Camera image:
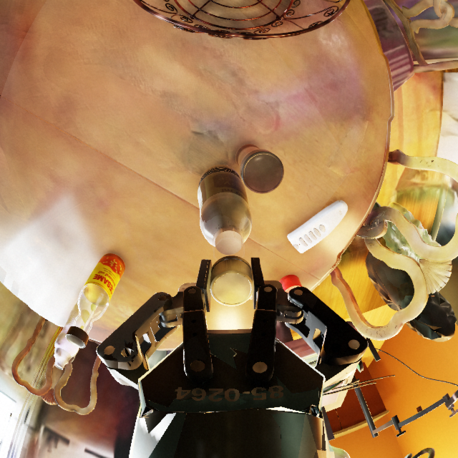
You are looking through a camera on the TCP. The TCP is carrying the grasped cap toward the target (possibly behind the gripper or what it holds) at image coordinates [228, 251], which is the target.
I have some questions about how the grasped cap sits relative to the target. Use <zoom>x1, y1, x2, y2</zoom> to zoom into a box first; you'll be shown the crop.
<zoom>180, 190, 280, 290</zoom>
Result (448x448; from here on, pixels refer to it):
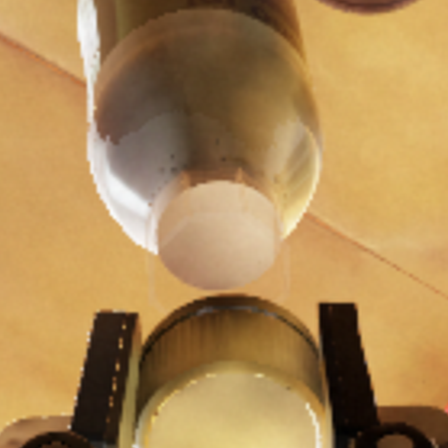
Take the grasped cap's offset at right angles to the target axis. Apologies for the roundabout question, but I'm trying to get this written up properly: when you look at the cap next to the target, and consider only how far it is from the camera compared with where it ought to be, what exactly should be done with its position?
Move it closer to the camera
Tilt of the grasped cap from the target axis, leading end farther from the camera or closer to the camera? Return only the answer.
Farther
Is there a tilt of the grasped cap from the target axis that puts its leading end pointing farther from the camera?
Yes
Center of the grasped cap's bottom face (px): (230, 378)
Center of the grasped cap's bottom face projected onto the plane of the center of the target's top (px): (223, 326)
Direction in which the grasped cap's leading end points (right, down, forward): [-0.01, -0.36, 0.93]
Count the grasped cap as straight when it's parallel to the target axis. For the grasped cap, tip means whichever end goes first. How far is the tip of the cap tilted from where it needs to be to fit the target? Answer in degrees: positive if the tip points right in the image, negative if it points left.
+2.6°
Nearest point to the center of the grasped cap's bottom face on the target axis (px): (224, 326)
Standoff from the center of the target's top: 15.4 mm
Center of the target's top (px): (218, 276)
